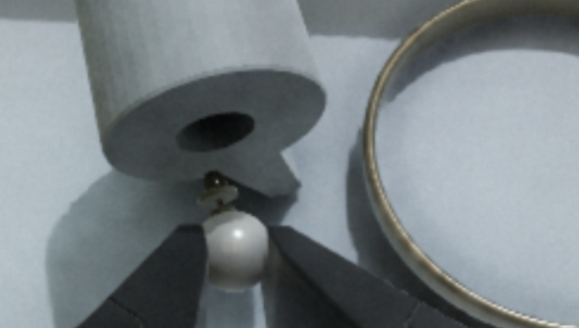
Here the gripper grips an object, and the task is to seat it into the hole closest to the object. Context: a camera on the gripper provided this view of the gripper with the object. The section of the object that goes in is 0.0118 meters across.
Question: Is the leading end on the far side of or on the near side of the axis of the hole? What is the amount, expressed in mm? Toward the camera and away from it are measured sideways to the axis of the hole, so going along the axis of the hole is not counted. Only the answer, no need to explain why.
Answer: Far side, 9.4 mm
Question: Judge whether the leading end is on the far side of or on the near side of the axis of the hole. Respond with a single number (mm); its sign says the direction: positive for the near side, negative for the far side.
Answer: -9.4
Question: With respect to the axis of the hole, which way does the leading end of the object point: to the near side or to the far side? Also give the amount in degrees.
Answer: Near side, 3 degrees
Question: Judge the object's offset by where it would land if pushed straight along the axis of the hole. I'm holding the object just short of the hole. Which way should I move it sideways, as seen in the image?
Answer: Right.
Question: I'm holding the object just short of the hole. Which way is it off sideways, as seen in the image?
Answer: Left.
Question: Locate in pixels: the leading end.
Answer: (211, 172)
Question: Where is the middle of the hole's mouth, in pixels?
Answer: (215, 133)
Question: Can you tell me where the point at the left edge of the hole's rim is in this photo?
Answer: (175, 143)
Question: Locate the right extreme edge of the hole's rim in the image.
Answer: (255, 122)
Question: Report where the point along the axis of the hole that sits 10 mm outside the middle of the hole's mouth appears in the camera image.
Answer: (230, 191)
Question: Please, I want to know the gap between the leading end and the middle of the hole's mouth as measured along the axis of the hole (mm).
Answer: 2.3 mm
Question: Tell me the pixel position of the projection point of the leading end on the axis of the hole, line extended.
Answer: (218, 146)
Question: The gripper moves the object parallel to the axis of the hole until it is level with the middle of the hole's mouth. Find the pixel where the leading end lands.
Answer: (208, 159)
